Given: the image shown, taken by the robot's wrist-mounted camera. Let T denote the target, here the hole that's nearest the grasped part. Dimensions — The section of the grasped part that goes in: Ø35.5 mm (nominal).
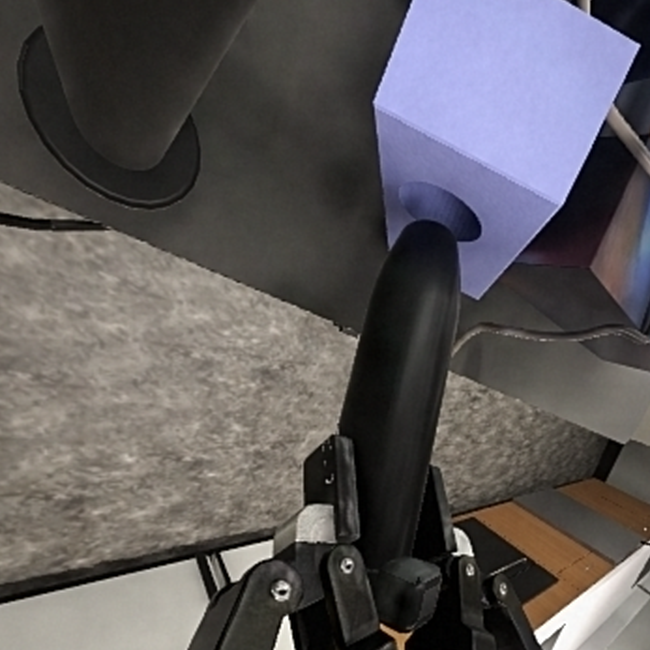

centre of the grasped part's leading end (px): (429, 239)
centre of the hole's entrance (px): (440, 214)
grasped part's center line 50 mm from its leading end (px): (405, 346)
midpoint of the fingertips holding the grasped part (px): (375, 461)
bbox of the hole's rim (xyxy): [399, 181, 481, 242]
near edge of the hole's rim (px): (450, 192)
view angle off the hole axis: 67°
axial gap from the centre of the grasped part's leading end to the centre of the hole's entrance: 8.7 mm
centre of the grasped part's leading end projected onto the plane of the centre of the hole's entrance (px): (438, 219)
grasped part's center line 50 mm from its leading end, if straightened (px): (383, 347)
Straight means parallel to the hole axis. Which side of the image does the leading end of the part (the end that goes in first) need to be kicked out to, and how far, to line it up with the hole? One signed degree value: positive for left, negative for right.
-10°
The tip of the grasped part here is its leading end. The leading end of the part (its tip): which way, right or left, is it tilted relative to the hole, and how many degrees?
Left, 10°
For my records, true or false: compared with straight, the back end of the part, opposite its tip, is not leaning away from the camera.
True
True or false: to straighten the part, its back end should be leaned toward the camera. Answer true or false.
false
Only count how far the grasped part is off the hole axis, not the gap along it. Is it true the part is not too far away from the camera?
No
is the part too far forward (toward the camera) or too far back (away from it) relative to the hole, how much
too far back, 5.1 mm
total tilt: 21°
